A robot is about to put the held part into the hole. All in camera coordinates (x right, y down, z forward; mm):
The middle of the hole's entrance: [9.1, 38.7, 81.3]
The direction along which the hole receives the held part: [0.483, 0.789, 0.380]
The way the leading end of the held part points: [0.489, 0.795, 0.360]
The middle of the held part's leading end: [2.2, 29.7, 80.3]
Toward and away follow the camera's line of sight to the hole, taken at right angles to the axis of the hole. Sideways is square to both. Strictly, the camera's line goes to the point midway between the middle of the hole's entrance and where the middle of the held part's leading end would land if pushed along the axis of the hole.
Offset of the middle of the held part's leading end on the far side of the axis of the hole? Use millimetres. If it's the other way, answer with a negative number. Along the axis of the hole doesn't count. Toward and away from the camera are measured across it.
3.5
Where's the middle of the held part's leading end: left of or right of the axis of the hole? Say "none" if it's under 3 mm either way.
none
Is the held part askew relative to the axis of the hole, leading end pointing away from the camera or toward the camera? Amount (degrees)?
1° toward
